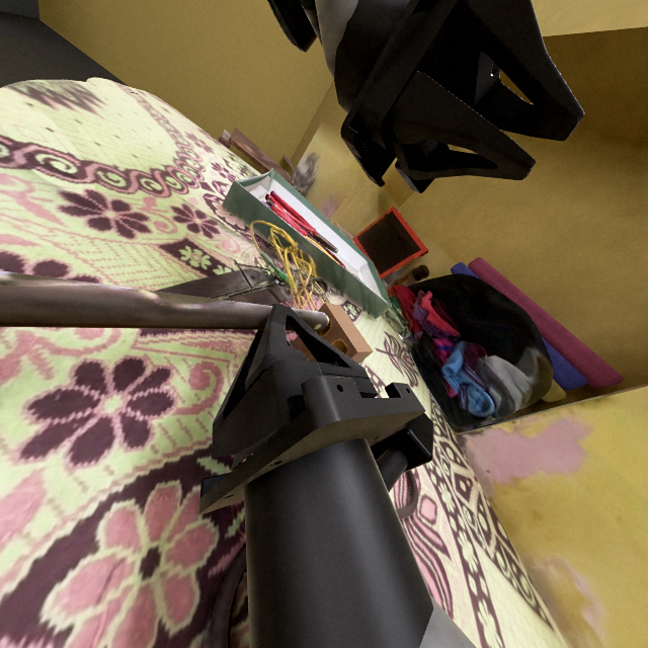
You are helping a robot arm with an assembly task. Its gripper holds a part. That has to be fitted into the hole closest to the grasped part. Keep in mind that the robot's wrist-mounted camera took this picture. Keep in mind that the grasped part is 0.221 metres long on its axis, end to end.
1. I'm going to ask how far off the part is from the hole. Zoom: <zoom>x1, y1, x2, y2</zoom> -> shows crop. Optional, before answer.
<zoom>280, 290, 390, 400</zoom>
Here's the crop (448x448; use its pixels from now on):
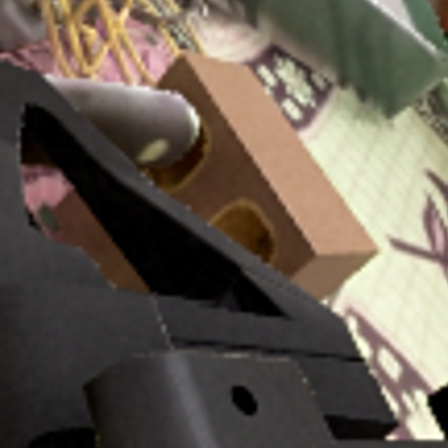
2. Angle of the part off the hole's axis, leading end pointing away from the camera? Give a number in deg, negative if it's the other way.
5
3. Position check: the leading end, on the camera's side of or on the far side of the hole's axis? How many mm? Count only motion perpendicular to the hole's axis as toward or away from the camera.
0 mm
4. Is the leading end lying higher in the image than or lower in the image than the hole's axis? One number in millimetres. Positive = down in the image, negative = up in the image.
-4
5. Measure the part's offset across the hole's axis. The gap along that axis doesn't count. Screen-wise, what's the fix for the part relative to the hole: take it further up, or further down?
Take it further down on the screen.
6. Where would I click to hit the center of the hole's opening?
[174, 147]
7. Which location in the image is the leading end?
[171, 131]
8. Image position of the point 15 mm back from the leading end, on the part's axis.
[131, 128]
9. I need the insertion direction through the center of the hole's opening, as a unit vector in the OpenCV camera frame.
[0.68, 0.09, 0.73]
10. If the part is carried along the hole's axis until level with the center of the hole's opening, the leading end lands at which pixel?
[177, 132]
